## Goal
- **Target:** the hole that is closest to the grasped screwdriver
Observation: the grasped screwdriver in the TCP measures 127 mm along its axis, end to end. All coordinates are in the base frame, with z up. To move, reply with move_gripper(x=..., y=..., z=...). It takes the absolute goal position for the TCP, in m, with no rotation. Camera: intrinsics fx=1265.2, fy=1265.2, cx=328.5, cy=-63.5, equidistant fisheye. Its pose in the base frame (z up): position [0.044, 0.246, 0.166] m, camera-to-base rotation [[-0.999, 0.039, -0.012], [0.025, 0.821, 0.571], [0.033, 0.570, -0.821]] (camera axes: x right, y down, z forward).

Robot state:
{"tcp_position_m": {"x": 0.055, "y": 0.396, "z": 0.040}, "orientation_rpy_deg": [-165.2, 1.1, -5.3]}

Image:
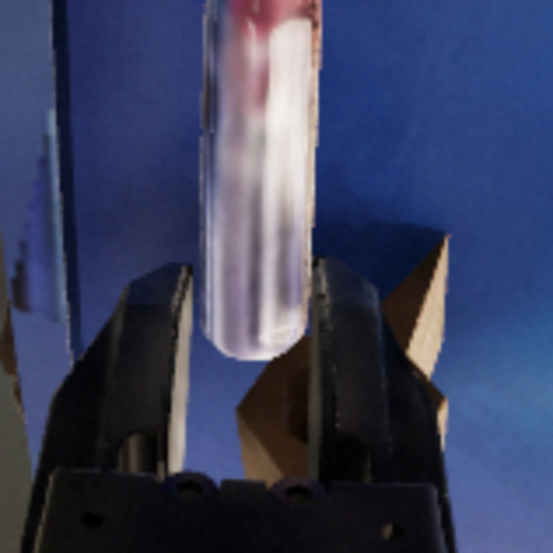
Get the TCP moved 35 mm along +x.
move_gripper(x=0.090, y=0.396, z=0.040)

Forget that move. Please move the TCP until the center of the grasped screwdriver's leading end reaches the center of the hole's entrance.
move_gripper(x=0.041, y=0.422, z=0.036)
